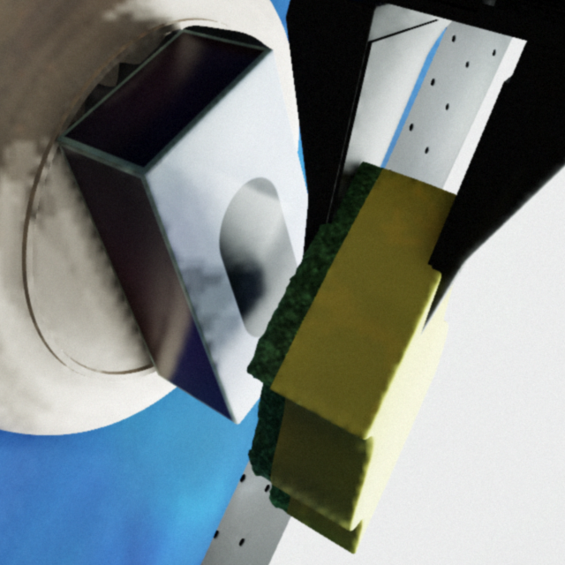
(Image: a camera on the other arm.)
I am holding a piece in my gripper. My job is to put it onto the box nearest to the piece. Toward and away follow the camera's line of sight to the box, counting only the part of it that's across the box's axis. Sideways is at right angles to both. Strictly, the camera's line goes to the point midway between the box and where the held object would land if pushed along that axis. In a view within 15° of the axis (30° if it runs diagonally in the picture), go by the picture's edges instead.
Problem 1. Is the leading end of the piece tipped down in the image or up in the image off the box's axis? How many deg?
0°

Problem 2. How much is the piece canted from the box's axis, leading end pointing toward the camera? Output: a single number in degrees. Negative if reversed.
15

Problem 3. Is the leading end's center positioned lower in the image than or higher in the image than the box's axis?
lower

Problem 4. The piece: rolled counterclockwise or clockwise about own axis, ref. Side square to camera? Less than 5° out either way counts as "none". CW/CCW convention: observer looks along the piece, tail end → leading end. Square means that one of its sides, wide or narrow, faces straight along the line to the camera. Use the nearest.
clockwise

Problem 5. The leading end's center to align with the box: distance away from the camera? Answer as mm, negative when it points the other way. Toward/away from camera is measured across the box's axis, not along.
5.9

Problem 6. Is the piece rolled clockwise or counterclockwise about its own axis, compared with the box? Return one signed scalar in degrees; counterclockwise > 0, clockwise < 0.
7

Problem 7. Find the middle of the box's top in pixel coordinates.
[256, 248]

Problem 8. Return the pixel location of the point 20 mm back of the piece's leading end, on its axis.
[374, 372]

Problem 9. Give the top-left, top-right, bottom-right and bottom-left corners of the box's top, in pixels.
[144, 175], [276, 47], [336, 301], [237, 427]

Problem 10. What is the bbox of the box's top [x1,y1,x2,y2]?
[144, 47, 336, 427]
